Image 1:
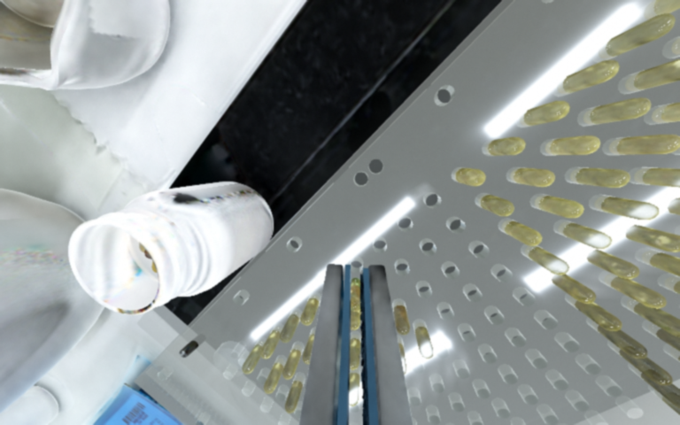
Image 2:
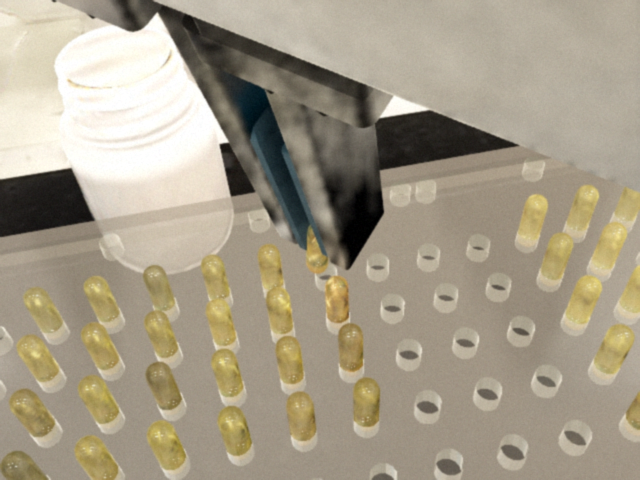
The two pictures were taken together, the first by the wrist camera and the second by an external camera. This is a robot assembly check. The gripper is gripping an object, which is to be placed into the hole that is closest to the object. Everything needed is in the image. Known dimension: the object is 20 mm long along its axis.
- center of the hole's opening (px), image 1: (355, 267)
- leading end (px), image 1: (355, 281)
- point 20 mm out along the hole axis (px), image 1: (352, 290)
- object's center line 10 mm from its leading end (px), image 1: (355, 293)
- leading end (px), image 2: (317, 269)
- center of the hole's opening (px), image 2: (325, 271)
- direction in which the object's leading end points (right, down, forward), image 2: [-0.01, 0.64, 0.77]
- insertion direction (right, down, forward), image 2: [0.05, 0.68, 0.73]
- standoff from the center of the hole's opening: 5.4 mm
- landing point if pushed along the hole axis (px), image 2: (318, 281)
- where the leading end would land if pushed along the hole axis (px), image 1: (356, 275)

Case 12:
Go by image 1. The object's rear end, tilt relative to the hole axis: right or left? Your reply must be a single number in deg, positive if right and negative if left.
5

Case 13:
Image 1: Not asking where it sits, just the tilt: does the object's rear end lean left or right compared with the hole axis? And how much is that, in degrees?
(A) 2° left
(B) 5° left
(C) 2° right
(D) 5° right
D

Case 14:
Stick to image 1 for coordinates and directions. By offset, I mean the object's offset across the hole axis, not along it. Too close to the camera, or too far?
Too far.

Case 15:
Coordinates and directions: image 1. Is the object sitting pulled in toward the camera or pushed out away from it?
Pushed out away from the camera, 4.2 mm.

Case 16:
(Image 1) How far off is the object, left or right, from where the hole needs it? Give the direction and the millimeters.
0.8 mm right
